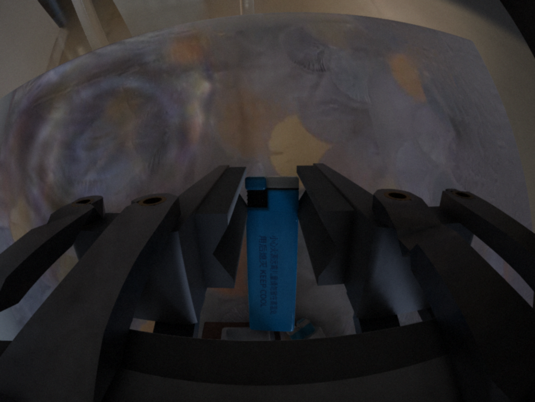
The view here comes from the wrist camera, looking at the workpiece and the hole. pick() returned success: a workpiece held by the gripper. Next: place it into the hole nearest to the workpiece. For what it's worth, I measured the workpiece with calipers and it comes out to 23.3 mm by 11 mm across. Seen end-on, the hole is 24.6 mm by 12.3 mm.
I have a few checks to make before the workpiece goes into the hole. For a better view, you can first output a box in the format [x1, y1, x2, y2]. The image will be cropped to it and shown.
[140, 140, 370, 370]
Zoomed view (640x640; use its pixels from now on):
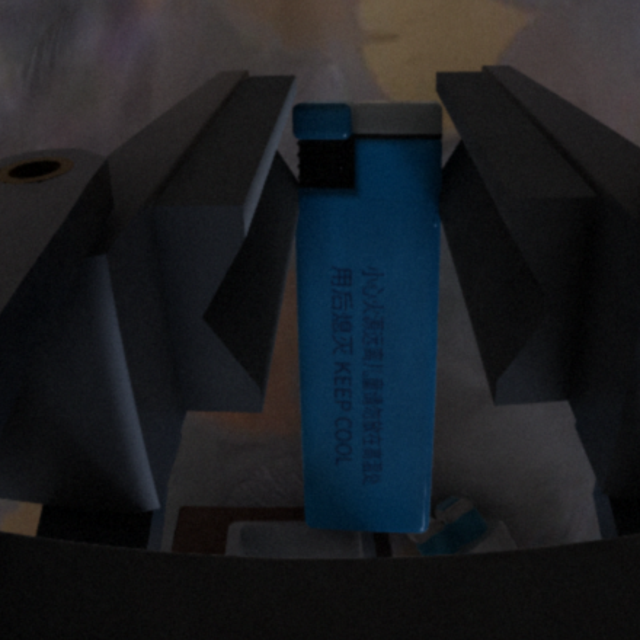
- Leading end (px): (368, 517)
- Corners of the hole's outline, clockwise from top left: (240, 525), (359, 523), (364, 563), (237, 565)

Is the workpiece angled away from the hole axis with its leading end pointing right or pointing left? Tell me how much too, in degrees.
0 degrees

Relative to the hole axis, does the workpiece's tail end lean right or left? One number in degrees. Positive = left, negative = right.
0
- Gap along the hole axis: 8.4 mm

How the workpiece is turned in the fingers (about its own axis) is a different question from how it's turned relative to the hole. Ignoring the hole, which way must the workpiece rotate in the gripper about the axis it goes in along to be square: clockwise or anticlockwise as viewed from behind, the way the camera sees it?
anticlockwise

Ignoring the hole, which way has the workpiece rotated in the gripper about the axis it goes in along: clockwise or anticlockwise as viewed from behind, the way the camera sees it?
clockwise
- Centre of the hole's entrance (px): (300, 544)
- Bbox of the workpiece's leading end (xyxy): [304, 498, 428, 536]
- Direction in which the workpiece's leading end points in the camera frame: [0.00, 0.99, 0.15]
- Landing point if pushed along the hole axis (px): (367, 548)

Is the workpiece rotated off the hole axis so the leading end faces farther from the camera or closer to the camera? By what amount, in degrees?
4 degrees closer

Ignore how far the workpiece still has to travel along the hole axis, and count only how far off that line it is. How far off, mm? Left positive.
-13.4 mm

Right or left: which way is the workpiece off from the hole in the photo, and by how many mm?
Right, 13.4 mm
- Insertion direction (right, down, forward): [0.00, 0.97, 0.23]

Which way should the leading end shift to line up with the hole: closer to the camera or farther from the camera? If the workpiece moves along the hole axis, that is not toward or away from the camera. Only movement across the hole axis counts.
Farther

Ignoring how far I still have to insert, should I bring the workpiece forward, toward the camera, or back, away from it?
I should bring it back.

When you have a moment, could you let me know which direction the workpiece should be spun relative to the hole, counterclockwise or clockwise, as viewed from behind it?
Counterclockwise
